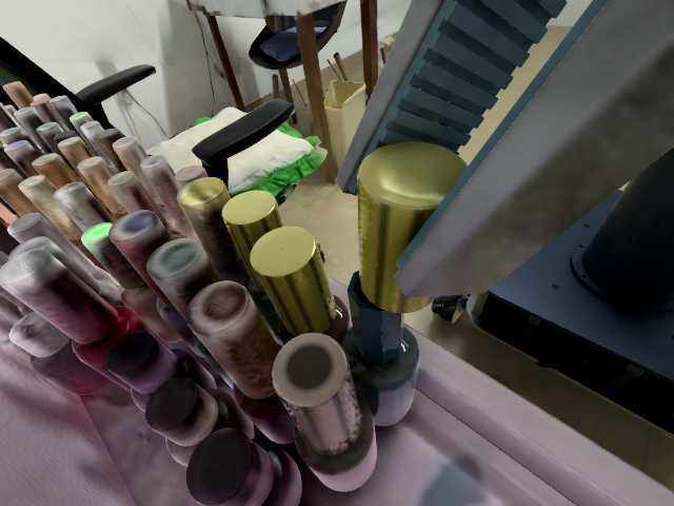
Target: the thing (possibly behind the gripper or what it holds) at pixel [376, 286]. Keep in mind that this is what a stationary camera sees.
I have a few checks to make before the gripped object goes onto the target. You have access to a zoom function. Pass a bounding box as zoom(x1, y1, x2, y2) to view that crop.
zoom(300, 80, 540, 320)
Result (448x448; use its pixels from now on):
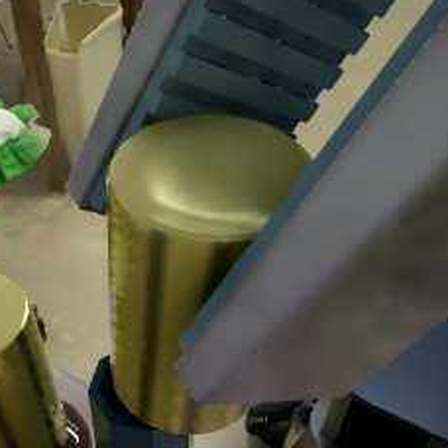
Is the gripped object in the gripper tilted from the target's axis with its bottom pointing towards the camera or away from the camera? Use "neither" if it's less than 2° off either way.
Away
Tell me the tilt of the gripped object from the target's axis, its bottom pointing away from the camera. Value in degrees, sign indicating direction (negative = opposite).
4
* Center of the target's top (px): (143, 384)
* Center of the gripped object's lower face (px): (184, 371)
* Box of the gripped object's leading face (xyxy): [110, 315, 259, 436]
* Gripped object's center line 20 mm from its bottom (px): (197, 275)
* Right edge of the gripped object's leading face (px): (259, 374)
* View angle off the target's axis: 37°
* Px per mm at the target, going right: 6.8
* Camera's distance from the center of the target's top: 8.9 cm
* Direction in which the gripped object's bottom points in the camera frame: [0.07, 0.63, 0.77]
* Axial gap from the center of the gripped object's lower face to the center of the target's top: 2.5 mm
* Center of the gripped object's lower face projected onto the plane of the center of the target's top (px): (183, 381)
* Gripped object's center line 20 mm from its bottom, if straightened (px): (188, 266)
